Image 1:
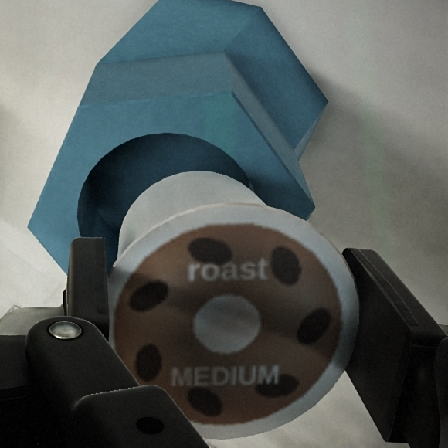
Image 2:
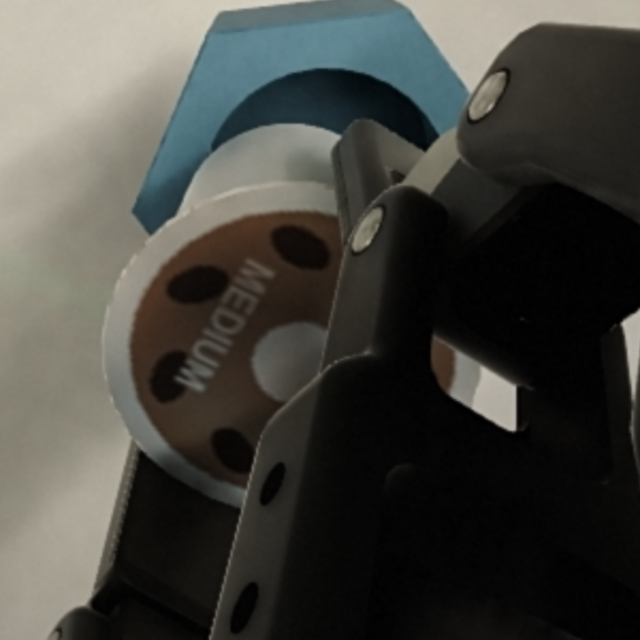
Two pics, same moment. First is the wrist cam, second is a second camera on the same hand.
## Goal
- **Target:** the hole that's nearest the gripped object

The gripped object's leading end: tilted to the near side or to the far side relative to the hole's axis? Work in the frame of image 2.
Near side
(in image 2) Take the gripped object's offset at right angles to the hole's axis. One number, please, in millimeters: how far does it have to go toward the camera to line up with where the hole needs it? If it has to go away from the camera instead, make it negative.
+3.0 mm
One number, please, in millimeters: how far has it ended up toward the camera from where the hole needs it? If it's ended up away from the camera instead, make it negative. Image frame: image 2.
-3.0 mm
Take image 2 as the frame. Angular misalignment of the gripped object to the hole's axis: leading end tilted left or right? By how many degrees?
Right, 1 degree
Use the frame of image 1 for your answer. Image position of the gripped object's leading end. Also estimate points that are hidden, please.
(193, 241)
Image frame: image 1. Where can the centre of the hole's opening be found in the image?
(166, 218)
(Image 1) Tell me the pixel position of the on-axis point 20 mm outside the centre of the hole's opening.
(164, 255)
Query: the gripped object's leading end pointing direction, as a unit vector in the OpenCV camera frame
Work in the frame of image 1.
[0.02, -0.34, 0.94]
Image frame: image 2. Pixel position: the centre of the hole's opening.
(327, 190)
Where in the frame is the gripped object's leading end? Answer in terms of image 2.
(288, 218)
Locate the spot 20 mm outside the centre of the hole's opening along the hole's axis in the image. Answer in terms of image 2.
(334, 224)
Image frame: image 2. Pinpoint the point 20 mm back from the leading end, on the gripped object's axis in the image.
(290, 272)
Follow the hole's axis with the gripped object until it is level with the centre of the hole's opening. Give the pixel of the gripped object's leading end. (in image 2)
(288, 212)
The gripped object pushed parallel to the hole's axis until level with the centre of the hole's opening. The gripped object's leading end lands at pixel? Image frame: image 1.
(193, 234)
